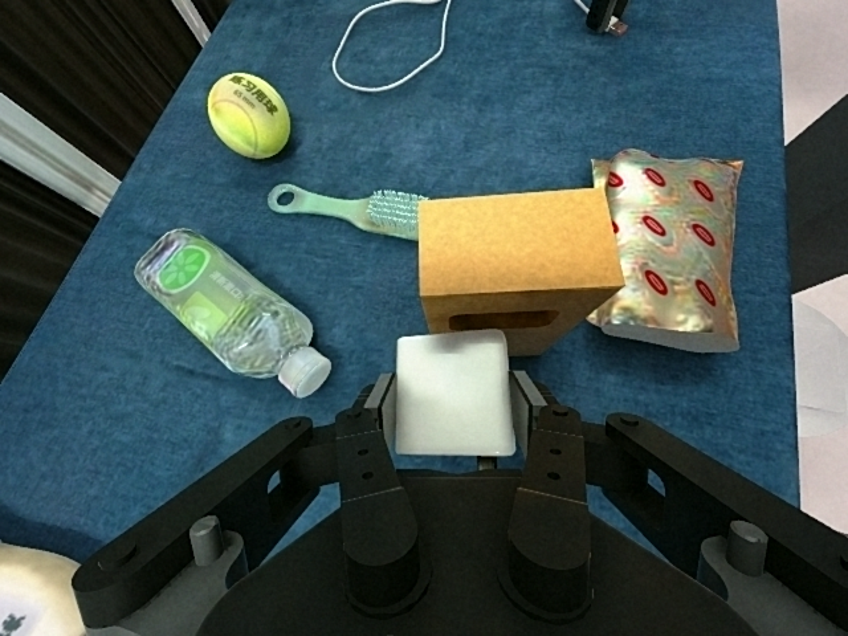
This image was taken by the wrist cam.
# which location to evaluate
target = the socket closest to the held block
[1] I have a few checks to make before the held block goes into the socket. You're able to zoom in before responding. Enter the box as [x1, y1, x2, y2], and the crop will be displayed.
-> [350, 240, 680, 570]
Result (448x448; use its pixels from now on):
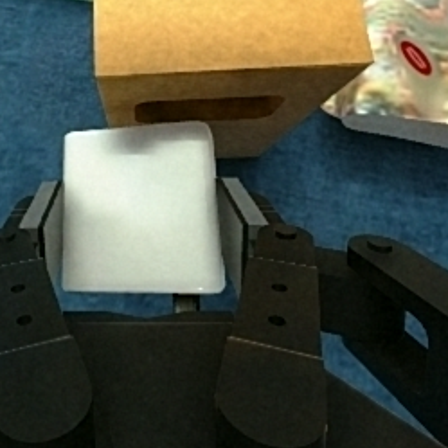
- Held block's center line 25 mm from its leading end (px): (141, 207)
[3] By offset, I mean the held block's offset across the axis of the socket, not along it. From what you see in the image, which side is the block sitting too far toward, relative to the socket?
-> The left
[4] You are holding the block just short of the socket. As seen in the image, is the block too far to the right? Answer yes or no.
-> No
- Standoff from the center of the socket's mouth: 8.0 mm
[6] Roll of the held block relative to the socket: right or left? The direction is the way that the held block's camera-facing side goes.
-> Left
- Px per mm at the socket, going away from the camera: 0.8
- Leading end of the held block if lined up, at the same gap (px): (207, 132)
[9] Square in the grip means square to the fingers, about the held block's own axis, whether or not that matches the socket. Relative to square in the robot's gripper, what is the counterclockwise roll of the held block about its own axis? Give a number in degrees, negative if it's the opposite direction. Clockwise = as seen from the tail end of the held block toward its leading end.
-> 14
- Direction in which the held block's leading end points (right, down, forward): [-0.01, -0.95, 0.30]
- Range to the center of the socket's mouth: 16.5 cm
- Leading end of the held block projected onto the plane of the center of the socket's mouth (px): (137, 113)
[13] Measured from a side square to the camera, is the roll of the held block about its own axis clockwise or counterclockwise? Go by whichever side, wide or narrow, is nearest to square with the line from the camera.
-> Counterclockwise
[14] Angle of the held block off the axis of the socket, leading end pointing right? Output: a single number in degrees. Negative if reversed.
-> 1
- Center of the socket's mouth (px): (205, 110)
